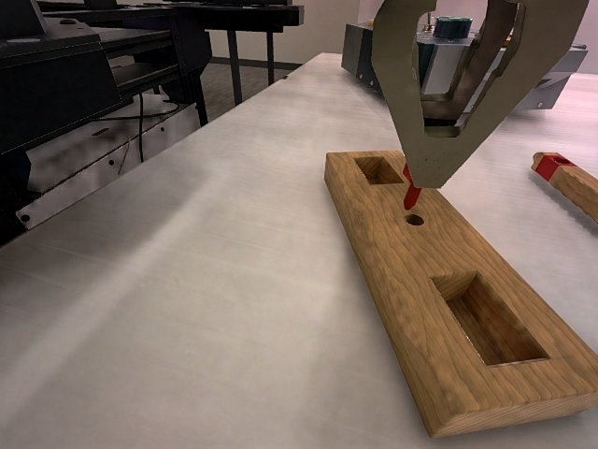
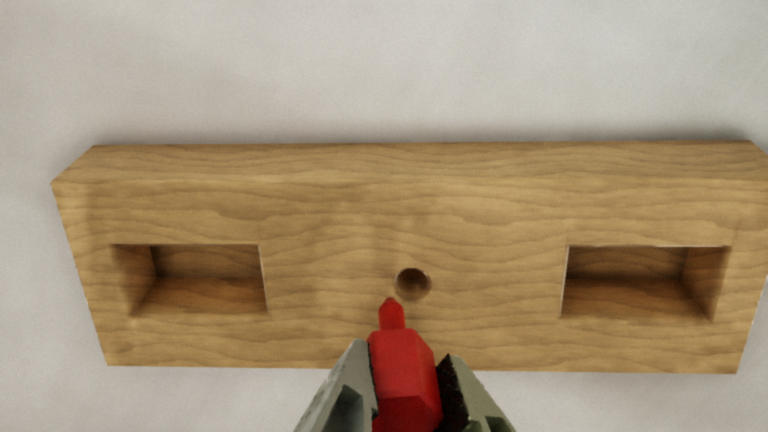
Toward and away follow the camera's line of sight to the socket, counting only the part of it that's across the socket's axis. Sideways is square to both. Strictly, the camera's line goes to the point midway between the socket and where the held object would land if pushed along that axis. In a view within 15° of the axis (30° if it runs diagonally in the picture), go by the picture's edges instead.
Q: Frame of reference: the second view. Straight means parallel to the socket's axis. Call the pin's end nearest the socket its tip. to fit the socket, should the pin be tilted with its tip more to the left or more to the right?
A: right
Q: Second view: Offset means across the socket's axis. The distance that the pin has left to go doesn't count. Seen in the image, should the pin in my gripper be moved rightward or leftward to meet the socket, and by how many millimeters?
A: Rightward, 6 mm
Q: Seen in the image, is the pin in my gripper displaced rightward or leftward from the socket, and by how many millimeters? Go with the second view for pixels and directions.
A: Leftward, 6 mm
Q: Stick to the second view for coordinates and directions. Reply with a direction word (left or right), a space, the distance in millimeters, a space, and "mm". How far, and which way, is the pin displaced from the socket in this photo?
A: left 6 mm
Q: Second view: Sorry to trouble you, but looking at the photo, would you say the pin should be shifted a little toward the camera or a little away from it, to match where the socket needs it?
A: toward
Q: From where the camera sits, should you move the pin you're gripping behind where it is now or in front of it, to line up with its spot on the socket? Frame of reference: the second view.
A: In front
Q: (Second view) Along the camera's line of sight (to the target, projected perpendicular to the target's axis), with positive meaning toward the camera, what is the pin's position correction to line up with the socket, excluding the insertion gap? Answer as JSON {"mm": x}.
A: {"mm": 3}
